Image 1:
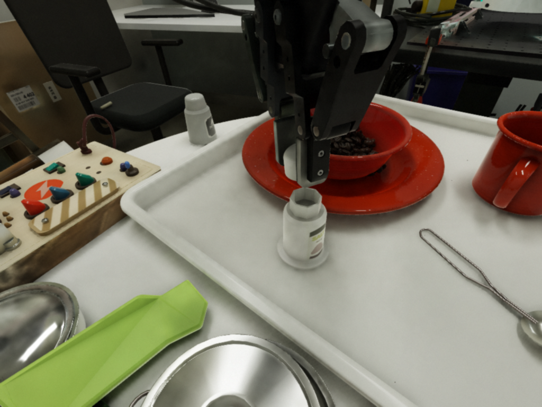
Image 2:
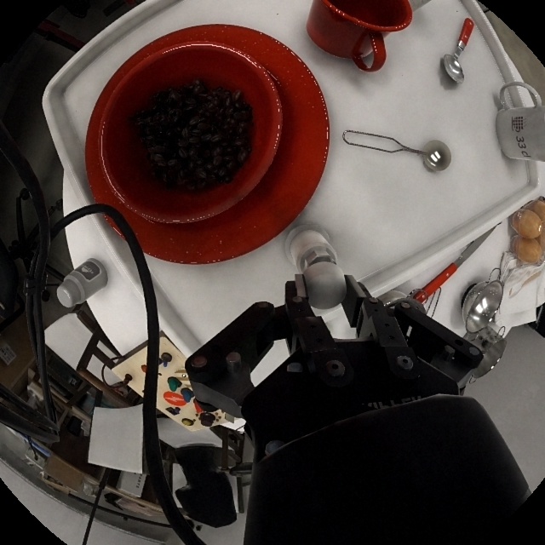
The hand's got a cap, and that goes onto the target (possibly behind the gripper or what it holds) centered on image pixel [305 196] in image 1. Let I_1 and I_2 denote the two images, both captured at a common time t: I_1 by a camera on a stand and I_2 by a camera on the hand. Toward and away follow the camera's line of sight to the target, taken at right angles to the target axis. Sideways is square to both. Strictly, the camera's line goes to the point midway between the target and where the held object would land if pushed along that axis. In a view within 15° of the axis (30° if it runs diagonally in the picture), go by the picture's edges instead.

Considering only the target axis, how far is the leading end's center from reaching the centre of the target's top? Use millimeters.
24.8 mm

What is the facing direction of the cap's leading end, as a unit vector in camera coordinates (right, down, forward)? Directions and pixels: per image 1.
[0.22, 0.73, 0.65]

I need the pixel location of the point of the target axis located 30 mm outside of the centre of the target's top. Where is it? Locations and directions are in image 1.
(307, 166)

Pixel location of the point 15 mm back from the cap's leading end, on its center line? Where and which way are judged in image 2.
(325, 293)

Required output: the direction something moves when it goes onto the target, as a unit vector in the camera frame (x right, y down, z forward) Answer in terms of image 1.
[0.04, 0.75, 0.67]

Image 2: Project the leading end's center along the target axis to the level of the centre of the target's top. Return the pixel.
(315, 268)

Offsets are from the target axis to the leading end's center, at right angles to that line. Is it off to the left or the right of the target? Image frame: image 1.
left

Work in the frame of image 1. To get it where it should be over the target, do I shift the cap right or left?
right

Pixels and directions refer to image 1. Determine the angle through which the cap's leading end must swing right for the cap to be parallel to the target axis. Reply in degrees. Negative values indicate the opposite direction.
-10

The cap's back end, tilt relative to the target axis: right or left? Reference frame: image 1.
left

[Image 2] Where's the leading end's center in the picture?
(322, 281)

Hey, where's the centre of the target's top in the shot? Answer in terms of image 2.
(321, 269)

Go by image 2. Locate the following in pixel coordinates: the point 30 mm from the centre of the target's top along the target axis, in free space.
(331, 285)

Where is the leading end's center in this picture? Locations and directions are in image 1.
(305, 168)

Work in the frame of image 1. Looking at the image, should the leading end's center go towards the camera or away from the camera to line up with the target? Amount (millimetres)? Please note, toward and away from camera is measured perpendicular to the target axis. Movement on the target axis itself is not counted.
towards, 4.7 mm

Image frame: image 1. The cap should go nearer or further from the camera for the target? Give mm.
Nearer, 4.7 mm.

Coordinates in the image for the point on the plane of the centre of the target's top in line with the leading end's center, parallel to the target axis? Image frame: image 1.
(303, 193)

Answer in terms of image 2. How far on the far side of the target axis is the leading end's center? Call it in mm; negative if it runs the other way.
-3.4

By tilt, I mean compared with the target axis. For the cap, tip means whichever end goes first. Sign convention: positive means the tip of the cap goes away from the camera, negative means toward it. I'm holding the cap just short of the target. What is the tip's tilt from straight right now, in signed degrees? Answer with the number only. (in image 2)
-6

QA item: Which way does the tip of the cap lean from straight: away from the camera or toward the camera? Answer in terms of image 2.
The tip leans 6° toward the camera.
